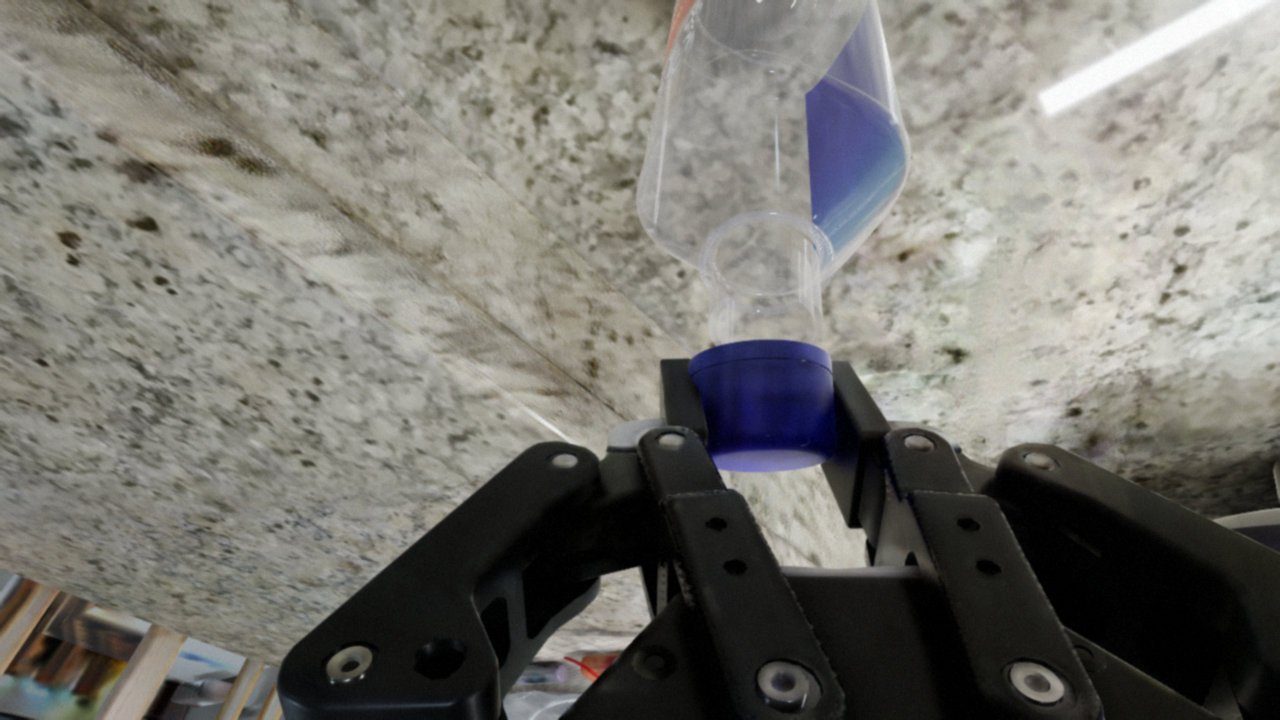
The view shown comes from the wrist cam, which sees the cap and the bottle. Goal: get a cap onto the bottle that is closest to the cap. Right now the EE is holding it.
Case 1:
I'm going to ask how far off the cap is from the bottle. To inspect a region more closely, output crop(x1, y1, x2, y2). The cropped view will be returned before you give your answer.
crop(560, 190, 890, 520)
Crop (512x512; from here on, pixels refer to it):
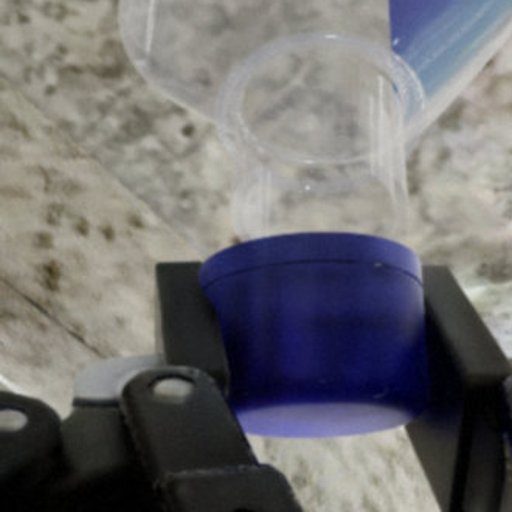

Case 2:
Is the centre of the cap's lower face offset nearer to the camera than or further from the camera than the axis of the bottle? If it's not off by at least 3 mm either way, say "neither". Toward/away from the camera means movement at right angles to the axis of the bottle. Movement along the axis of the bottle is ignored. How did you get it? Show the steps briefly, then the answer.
Leading end at (307, 269), bottle at (317, 215)
Gap along the axis ≈ 6.3 mm
Pushed straight on, it lands at (308, 237)
Its miss has a component of 22.1 px further from the camera
Scale that way ≈ 4.74 px/mm
Offset = 22.1 / 4.74 = 4.7 mm
Answer: further

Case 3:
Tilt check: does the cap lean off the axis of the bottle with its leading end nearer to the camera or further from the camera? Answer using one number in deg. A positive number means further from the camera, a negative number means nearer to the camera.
-23

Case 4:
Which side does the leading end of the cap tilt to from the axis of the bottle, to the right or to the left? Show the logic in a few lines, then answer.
Leading end at (307, 269)
20 mm back along its center line: (315, 407)
If it were straight, that would be at (305, 383)
The difference has a component of 9.8 px to the right
At about 7.56 px/mm, that's 9.8 / 7.56 = 1.3 mm
Its back end leans asin(1.3 / 20) = 4° that way, so its leading end points to the left
Answer: left
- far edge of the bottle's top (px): (316, 273)
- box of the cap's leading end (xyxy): [198, 230, 419, 301]
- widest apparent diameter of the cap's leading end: 221 px
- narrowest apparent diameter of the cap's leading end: 70 px
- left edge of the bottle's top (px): (228, 214)
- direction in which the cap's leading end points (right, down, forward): [0.00, -0.95, 0.33]
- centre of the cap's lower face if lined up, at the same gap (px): (317, 247)
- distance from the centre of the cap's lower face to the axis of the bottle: 4.8 mm
